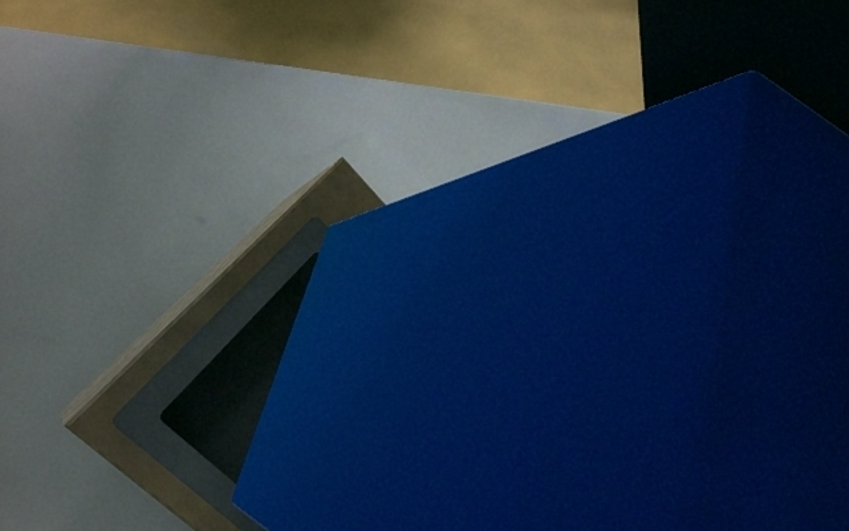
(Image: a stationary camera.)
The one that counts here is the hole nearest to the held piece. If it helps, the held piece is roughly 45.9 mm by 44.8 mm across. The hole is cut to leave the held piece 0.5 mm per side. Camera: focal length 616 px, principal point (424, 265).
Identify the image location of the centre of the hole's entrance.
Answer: (324, 402)
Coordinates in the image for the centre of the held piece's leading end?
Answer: (403, 397)
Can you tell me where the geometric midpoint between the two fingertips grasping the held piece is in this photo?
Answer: (631, 443)
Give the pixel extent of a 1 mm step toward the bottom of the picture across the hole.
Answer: 4.9
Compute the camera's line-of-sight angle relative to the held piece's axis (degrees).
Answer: 32°
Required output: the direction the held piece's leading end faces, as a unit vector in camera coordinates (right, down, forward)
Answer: [-0.55, 0.10, 0.83]
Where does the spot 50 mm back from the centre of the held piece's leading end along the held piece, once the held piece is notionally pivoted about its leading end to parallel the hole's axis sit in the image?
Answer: (641, 416)
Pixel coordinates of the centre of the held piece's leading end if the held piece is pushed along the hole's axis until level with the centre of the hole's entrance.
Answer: (332, 391)
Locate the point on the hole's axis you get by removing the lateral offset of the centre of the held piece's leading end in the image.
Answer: (394, 411)
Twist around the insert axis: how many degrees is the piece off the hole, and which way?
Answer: 23°, counterclockwise
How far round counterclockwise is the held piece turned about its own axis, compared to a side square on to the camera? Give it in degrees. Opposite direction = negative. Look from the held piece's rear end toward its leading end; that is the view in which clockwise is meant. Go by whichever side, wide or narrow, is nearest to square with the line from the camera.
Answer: -9
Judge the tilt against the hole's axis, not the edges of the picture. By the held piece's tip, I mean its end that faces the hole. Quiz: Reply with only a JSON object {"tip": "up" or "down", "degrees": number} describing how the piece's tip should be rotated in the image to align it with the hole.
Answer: {"tip": "down", "degrees": 2}
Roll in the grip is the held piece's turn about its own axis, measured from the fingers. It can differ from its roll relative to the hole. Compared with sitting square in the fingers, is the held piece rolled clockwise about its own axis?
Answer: No
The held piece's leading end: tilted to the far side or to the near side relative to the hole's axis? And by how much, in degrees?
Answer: Near side, 3°
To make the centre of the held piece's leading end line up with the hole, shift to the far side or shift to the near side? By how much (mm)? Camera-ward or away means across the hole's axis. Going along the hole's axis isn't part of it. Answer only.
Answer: Near side, 1.5 mm
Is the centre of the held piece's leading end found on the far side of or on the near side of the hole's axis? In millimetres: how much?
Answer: Far side, 1.5 mm
